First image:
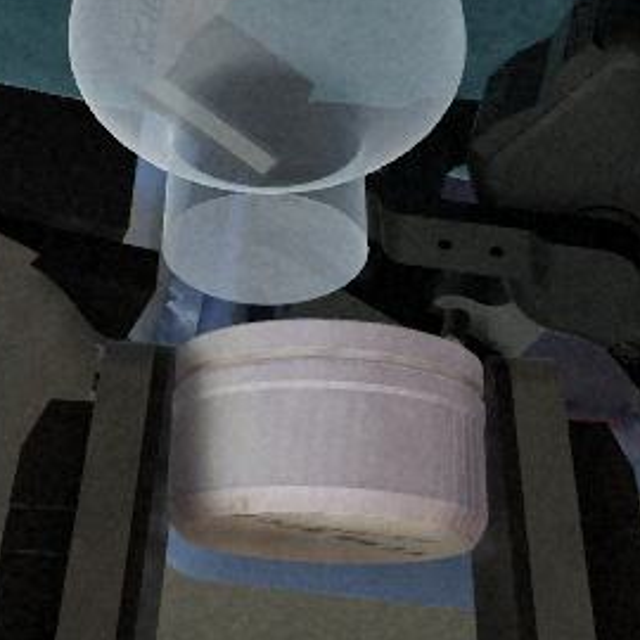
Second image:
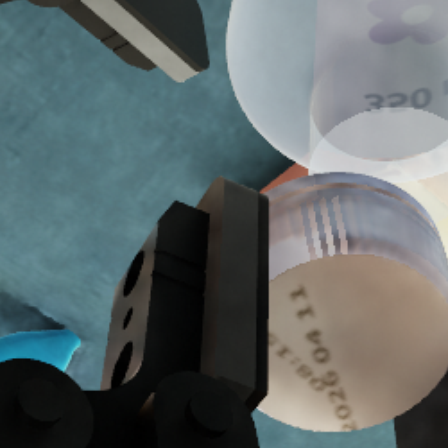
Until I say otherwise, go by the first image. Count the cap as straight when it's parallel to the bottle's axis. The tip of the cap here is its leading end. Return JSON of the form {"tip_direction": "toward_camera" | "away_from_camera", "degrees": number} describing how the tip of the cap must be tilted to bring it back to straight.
{"tip_direction": "away_from_camera", "degrees": 11}
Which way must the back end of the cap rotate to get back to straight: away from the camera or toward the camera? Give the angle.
Toward the camera, 11°
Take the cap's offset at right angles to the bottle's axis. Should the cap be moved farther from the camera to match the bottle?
Yes
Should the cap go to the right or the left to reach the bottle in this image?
The left
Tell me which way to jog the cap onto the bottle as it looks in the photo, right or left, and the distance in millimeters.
Left, 7.4 millimeters
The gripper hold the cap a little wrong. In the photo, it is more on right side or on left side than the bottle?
Right side
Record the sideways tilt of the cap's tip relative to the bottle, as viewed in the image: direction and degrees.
Right, 2°
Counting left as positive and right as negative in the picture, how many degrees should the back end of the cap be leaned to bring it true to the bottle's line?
-2°
